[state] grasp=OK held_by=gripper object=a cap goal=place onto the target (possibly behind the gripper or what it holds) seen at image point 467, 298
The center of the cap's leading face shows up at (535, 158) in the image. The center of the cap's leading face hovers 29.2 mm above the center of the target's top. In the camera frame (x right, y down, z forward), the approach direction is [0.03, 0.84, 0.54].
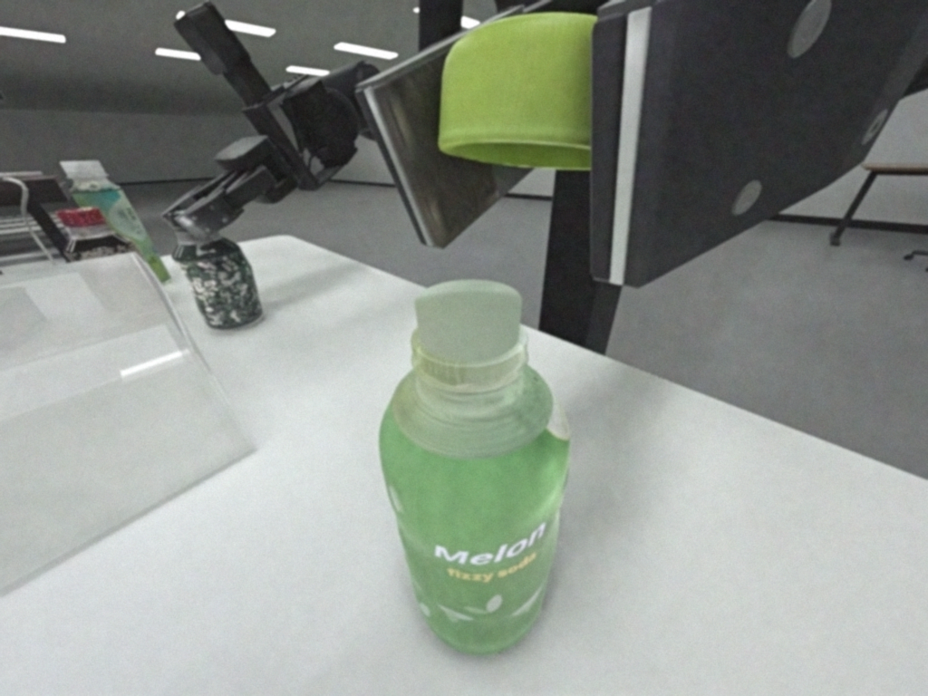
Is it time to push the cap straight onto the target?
Not yet. Tilt the cap's top 6° to the left and 7° toward the viewer, pivoting on its lower end. Shift the cap 12 mm to the left and 12 mm away from the viewer. Then guide it straight on.
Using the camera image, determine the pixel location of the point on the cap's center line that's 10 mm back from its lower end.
(547, 78)
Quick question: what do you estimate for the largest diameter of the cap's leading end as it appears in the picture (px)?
204 px
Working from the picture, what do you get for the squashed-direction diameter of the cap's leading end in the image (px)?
27 px
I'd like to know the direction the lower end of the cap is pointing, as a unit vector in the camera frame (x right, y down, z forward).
[-0.08, 0.90, 0.43]
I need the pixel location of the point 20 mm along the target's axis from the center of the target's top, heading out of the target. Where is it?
(465, 209)
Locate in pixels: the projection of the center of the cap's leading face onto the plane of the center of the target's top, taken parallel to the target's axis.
(522, 321)
